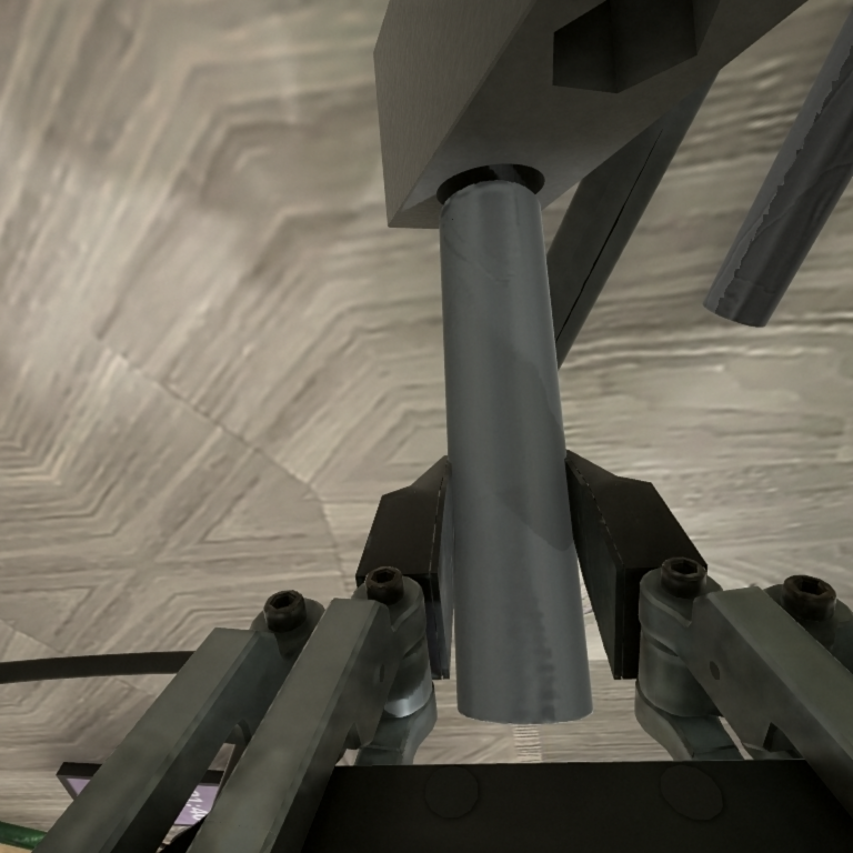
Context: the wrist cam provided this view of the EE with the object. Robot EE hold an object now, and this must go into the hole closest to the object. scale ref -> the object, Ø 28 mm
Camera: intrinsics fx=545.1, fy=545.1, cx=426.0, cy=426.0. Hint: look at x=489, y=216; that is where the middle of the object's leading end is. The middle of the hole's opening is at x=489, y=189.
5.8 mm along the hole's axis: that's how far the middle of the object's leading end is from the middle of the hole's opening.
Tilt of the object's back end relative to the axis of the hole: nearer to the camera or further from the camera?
Nearer
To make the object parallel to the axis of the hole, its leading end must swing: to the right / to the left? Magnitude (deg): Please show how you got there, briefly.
Leading end at x=489, y=216
50 mm back along its center line: x=501, y=383
If it were straight, that would be at x=504, y=395
The difference has a component of 1.6 px to the left
At about 3.83 px/mm, that's 1.6 / 3.83 = 0.4 mm
Its back end leans asin(0.4 / 50) = 0° that way
=> 0°
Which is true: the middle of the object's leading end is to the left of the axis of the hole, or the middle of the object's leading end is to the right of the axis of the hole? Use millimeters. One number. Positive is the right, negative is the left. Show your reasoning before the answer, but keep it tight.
Leading end at x=489, y=216, hole at x=489, y=189
Gap along the axis ≈ 5.8 mm
Pushed straight in, it lands at x=487, y=195
Its miss has a component of 2.9 px to the left
Scale that way ≈ 3.7 px/mm
Offset = 2.9 / 3.7 = 0.8 mm
=> -0.8
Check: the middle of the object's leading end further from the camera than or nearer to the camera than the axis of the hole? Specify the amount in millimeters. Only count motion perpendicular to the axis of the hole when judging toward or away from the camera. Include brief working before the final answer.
Leading end at x=489, y=216, hole at x=489, y=189
Gap along the axis ≈ 5.8 mm
Pushed straight in, it lands at x=487, y=195
Its miss has a component of 4.9 px further from the camera
Scale that way ≈ 1.5 px/mm
Offset = 4.9 / 1.5 = 3.3 mm
=> Further, 3.3 mm
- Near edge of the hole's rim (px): x=488, y=165
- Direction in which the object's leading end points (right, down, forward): [-0.03, -0.95, 0.30]
